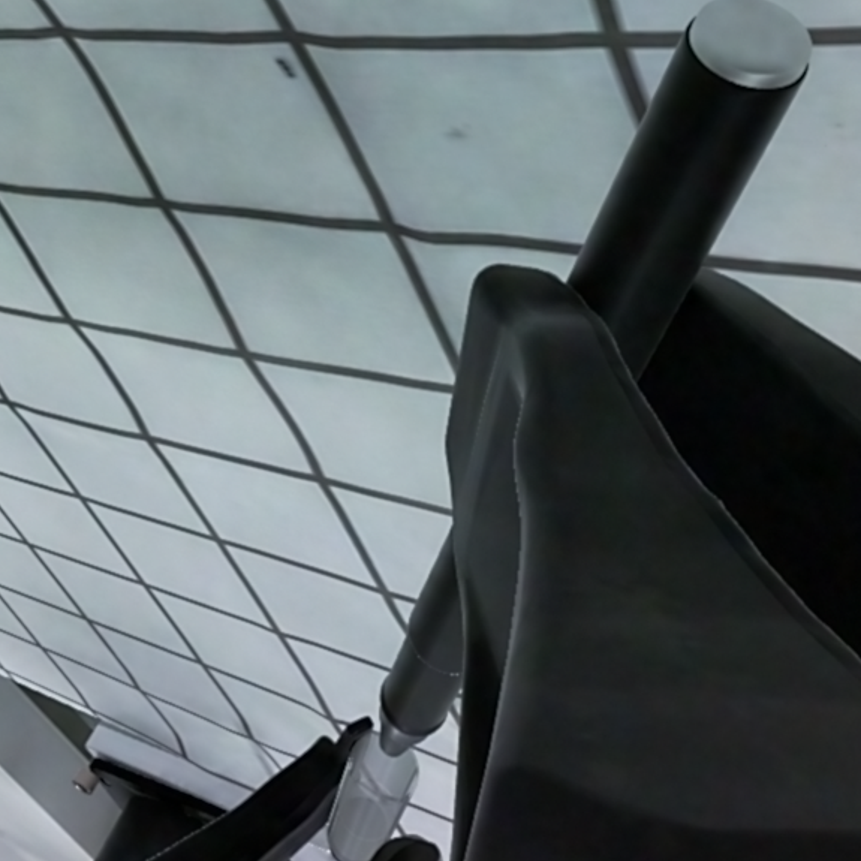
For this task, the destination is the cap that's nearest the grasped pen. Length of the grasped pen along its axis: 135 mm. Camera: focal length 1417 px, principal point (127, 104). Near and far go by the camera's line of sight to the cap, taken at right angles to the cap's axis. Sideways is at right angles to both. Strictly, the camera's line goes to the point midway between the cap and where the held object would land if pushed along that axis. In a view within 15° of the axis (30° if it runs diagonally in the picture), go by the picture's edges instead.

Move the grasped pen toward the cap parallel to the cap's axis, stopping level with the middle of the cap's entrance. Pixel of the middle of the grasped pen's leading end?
(382, 768)
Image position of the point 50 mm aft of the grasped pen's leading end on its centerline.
(472, 584)
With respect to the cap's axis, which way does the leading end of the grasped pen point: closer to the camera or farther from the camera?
Closer
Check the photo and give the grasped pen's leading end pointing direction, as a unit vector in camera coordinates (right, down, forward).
[-0.04, 0.68, 0.73]
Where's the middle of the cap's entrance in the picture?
(384, 767)
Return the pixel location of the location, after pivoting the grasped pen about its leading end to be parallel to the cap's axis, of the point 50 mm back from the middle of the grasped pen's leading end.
(446, 607)
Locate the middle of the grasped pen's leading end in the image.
(391, 744)
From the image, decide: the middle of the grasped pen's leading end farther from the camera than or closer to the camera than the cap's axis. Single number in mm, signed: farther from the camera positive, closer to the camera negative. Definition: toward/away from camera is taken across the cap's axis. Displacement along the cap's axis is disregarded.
0
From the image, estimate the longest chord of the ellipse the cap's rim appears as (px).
70 px
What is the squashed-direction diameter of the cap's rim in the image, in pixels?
62 px
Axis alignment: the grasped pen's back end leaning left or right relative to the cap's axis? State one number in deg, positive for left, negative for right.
-2
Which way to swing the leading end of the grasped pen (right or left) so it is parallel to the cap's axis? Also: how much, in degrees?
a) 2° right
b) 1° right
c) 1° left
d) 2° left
a
